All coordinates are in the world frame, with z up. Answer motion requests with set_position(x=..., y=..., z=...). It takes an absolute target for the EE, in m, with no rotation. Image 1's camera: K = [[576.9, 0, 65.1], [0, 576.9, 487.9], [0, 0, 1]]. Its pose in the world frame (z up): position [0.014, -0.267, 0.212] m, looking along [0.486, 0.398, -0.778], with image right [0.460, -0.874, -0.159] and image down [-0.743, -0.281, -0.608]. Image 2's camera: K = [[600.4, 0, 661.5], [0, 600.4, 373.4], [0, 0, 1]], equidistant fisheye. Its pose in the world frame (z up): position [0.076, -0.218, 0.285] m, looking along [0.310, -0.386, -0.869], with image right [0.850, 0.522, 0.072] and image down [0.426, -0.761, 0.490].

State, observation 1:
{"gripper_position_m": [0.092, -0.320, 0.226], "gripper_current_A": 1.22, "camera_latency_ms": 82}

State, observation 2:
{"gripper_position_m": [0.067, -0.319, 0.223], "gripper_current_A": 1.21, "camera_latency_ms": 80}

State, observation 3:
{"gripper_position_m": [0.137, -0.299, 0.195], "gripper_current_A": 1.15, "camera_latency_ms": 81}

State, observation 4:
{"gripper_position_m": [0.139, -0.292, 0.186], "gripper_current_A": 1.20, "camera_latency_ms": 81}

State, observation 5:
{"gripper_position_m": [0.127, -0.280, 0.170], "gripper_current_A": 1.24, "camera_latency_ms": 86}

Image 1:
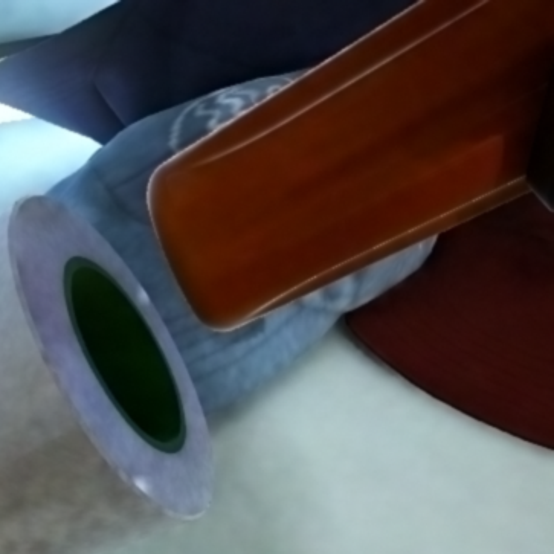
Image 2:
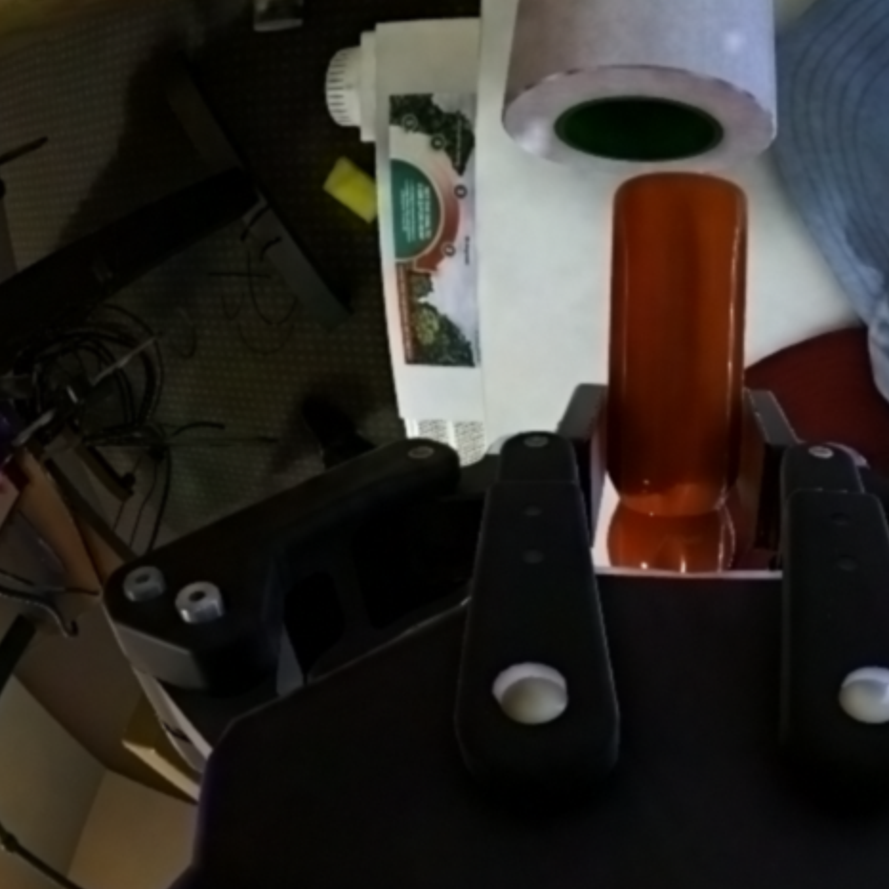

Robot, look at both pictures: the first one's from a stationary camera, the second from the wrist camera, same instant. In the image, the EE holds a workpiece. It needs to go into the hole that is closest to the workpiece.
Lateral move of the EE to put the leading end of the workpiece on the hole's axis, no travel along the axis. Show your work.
Now at [0.127, -0.280, 0.170]
Move by [-0.007, -0.007, -0.005]
x: 0.127 - 0.007 = 0.120
y: -0.280 - 0.007 = -0.287
z: 0.170 - 0.005 = 0.165
Answer: set_position(x=0.120, y=-0.287, z=0.165)
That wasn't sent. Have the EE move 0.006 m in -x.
set_position(x=0.121, y=-0.280, z=0.170)
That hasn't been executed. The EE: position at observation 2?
[0.067, -0.319, 0.223]
